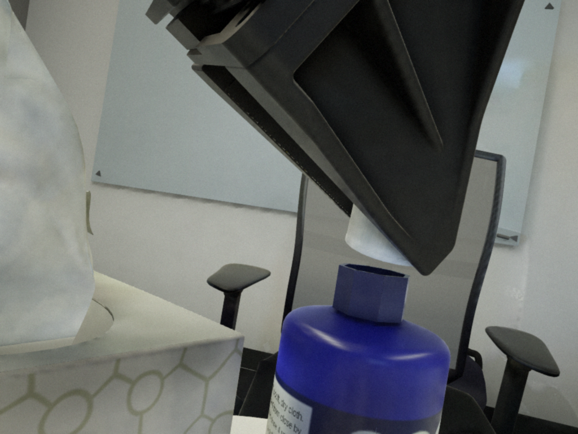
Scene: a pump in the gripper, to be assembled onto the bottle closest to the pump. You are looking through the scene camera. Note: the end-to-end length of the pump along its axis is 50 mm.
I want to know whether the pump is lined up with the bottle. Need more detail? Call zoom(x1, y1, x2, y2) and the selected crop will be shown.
zoom(300, 170, 460, 330)
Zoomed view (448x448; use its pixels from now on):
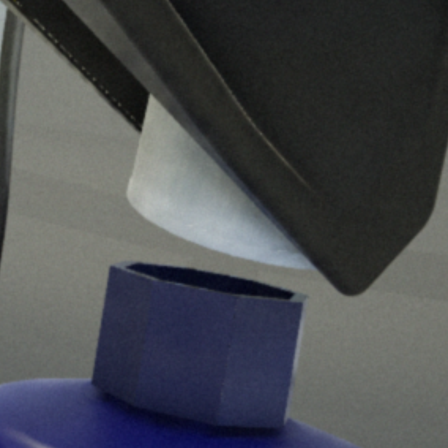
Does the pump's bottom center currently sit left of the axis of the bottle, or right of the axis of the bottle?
Right
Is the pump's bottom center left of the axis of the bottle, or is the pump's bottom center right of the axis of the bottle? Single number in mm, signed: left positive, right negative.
-3
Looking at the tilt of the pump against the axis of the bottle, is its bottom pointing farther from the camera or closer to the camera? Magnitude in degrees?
14° farther
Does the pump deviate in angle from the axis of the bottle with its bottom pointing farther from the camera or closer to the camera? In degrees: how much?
14° farther
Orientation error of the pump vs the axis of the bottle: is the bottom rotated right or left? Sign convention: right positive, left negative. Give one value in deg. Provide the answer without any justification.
-4
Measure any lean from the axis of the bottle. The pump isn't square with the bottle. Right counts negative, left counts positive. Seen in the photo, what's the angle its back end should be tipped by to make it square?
4°
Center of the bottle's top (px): [209, 280]
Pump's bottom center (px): [250, 220]
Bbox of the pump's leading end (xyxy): [126, 176, 379, 271]
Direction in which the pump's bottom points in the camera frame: [-0.17, 0.95, 0.26]
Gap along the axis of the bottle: 7 mm
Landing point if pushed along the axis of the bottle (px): [240, 284]
